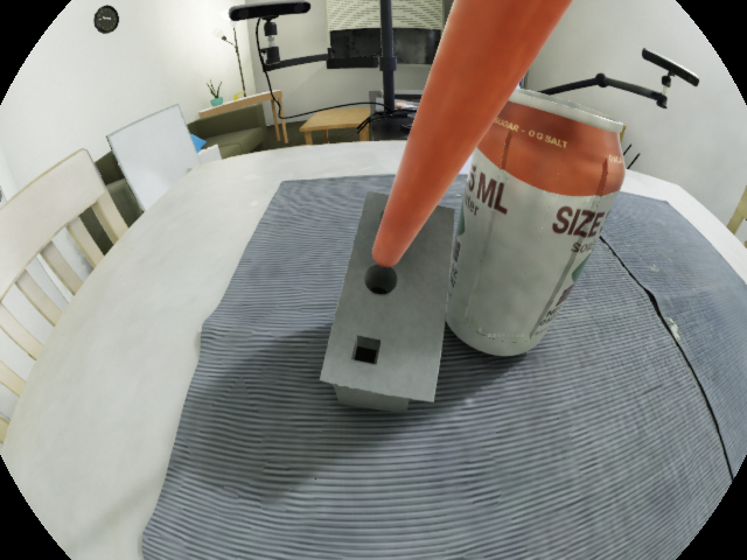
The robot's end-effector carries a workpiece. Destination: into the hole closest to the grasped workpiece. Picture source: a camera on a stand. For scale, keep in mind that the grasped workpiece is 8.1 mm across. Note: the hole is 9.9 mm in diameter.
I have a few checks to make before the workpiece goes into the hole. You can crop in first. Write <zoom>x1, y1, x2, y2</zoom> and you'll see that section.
<zoom>330, 180, 460, 310</zoom>
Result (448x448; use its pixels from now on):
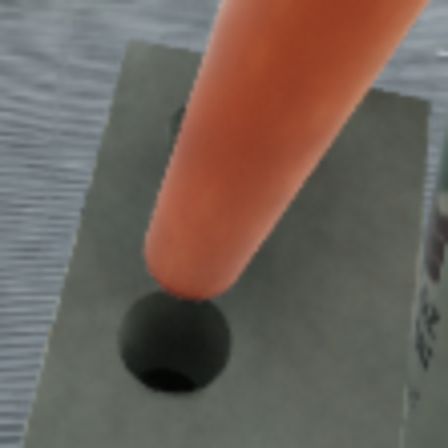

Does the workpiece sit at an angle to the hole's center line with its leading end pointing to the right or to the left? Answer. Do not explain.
Left

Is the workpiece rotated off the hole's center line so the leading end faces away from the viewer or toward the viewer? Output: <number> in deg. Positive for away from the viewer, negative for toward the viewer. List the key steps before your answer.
If it were straight, the workpiece would be seen about 28° from end-on
It's seen about 19° from end-on
Its back end leans 28 - 19 = 9° toward the viewer, so its leading end points away from the viewer
Answer: 9

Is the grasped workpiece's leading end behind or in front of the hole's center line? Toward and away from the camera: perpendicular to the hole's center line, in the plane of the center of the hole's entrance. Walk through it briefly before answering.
Leading end at [192, 253], hole at [175, 340]
Gap along the axis ≈ 7.9 mm
Pushed straight in, it lands at [185, 295]
Its miss has a component of 46.2 px away from the viewer
Scale that way ≈ 10.39 px/mm
Offset = 46.2 / 10.39 = 4.4 mm
Answer: Behind

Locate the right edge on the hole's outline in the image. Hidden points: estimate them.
[231, 350]

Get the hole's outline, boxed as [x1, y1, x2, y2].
[118, 289, 231, 393]

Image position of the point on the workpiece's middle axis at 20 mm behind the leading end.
[239, 159]

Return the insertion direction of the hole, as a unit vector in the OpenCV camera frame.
[-0.05, 0.38, 0.92]

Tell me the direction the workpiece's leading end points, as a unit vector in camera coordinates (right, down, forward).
[-0.10, 0.21, 0.97]

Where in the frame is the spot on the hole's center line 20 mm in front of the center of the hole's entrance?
[196, 228]
